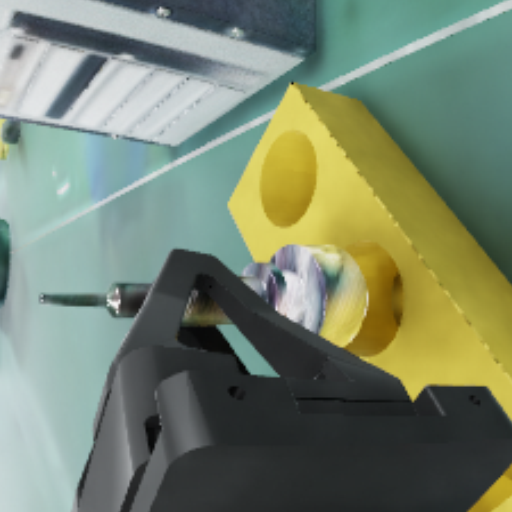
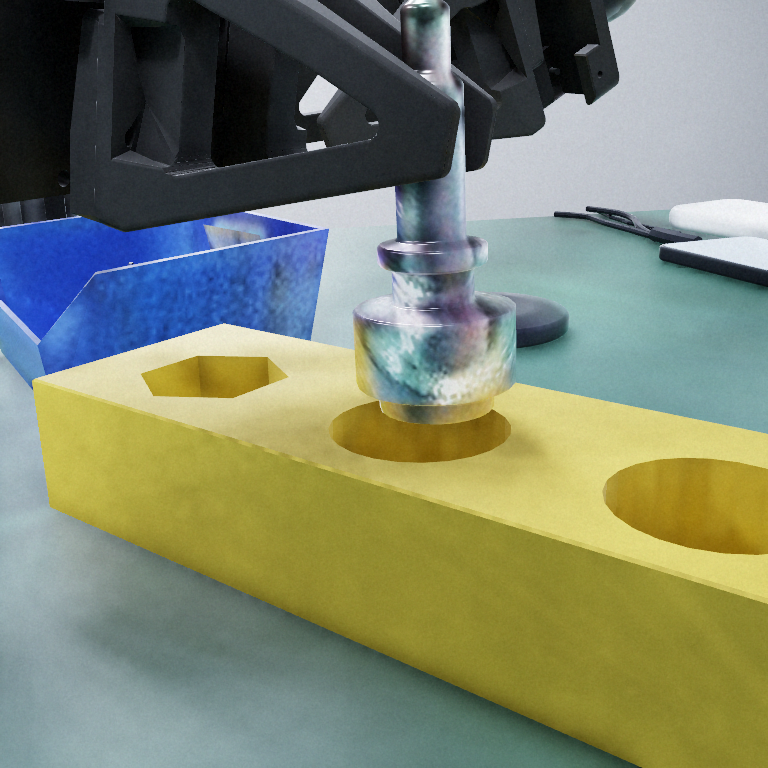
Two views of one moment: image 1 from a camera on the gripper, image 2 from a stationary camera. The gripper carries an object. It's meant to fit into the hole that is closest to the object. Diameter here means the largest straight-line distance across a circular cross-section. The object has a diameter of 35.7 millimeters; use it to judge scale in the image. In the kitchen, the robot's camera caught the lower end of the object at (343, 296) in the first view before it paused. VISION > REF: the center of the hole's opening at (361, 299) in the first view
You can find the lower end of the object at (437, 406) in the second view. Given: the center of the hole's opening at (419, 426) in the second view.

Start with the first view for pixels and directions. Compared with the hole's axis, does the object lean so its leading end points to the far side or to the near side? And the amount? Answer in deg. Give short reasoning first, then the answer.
If it were straight, the object would be seen about 49° from end-on
It's seen about 48° from end-on
Its back end leans 49 - 48 = 1° to the near side, so its leading end points to the far side
Final answer: 1° to the far side
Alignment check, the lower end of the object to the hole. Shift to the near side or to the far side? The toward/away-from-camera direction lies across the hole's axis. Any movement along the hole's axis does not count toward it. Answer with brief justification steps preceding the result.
The first view: leading end at (343, 296), hole at (361, 299)
The second view: leading end at (437, 406), hole at (419, 426)
Let g be the gap along the axis, d the offset away from the first view's camera, and s the offset downward in the first view
s ≈ -0.8 mm
In the first view it looks 6.3 mm out along the axis: 0.74 g + 0.67 d = 6.3
In the second view it looks 4.0 mm across the axis (right is positive): 0.98 d - 0.2 s = 4.0
Solving: g = 5.0 mm, d = 3.9 mm
Final answer: Near side
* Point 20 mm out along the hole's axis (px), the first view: (316, 299)
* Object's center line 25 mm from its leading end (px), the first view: (286, 298)
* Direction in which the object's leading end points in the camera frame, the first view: [0.72, 0.09, 0.69]
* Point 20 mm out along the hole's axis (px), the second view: (419, 342)
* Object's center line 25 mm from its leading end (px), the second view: (433, 298)
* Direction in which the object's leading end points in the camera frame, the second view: [0.05, 0.95, 0.29]
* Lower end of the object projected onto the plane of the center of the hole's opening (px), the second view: (437, 426)
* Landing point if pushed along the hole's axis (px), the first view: (354, 296)
